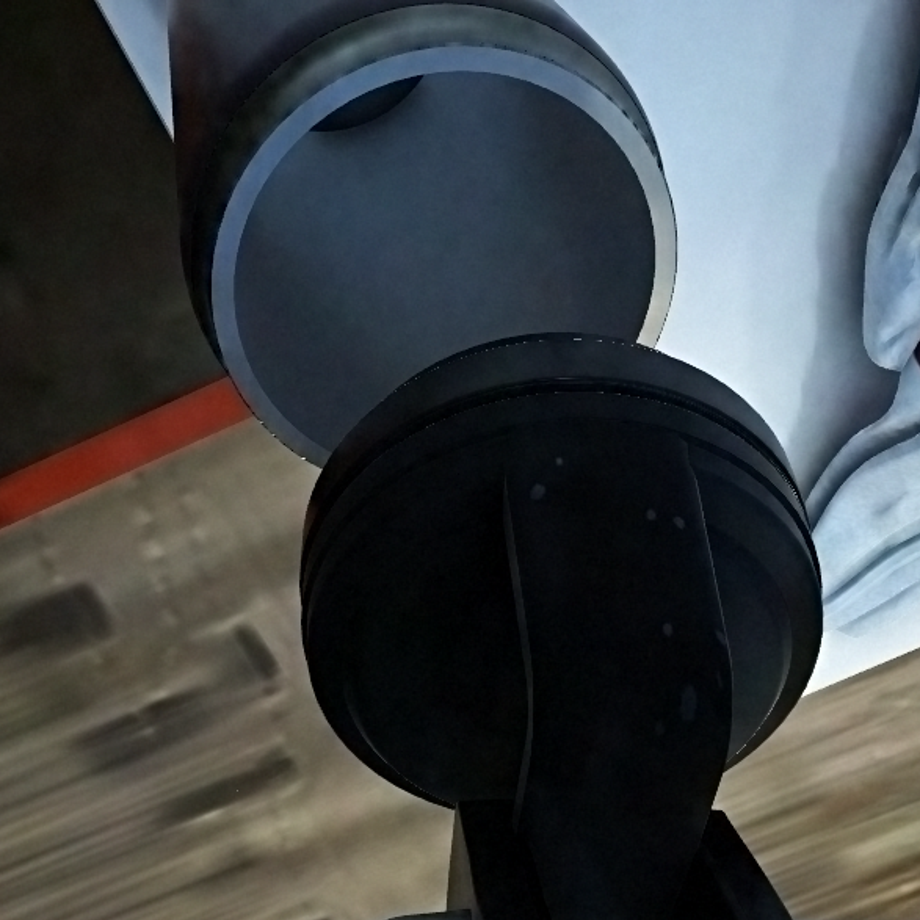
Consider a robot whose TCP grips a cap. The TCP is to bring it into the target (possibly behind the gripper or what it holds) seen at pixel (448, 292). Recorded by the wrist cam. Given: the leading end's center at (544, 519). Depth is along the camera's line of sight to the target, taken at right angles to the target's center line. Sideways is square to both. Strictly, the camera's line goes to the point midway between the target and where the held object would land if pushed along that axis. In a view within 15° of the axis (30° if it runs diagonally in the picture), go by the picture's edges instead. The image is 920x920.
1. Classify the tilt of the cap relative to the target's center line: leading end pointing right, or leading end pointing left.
right
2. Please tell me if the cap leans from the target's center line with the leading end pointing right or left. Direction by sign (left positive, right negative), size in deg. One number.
-10
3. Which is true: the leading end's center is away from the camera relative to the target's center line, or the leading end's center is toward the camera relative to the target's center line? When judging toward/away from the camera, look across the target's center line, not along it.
away
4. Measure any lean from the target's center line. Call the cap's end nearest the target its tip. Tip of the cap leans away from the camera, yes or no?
No
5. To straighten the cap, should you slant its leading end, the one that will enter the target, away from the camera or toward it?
away
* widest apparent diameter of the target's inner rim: 434 px
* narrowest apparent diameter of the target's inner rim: 393 px
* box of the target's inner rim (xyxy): [233, 70, 654, 476]
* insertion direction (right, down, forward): [-0.16, -0.60, 0.79]
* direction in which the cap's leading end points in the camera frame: [-0.01, -0.67, 0.74]
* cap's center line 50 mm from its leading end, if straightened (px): (634, 726)
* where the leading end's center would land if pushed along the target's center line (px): (508, 435)
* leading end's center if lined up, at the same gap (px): (482, 368)
